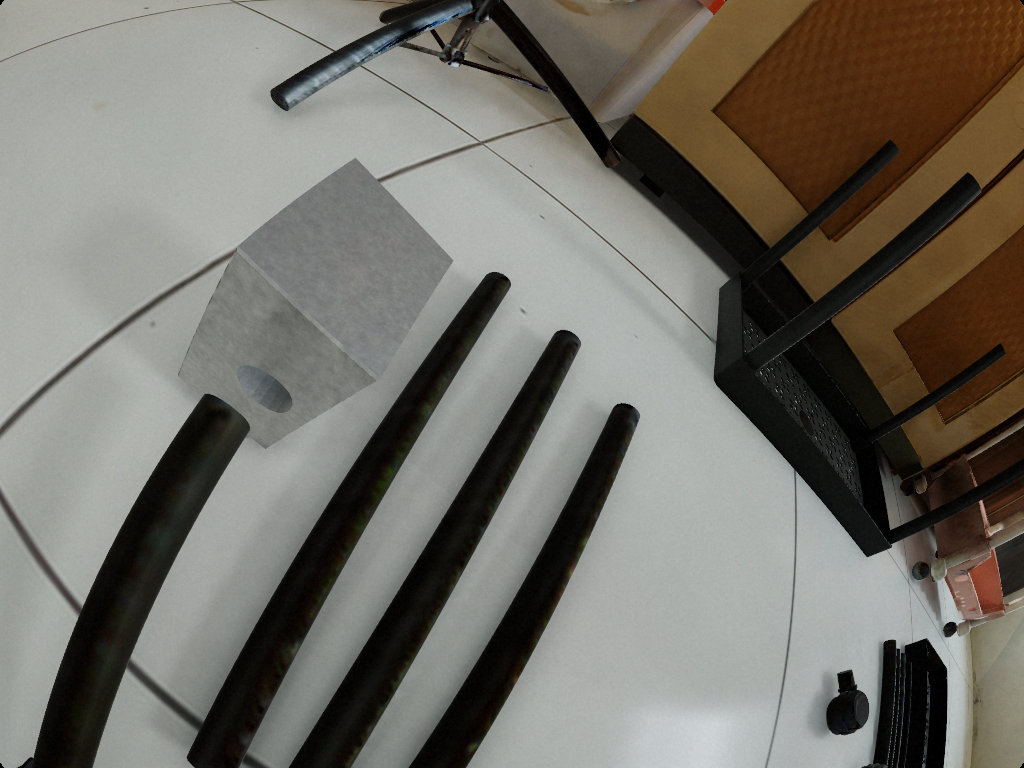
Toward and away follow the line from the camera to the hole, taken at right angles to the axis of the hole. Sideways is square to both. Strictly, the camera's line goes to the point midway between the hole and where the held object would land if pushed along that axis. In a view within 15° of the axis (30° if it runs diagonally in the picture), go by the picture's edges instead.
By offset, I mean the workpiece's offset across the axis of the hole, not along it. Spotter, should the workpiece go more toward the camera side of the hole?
No

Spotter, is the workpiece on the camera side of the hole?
Yes

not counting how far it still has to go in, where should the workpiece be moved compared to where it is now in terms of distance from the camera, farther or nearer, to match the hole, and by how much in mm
farther, 4 mm

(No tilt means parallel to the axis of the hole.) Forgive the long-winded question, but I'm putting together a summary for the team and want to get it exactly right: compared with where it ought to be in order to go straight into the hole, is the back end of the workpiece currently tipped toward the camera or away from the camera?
Away

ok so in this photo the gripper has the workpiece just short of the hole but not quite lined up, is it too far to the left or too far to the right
too far to the left

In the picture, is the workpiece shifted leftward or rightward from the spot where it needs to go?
It's shifted leftward.
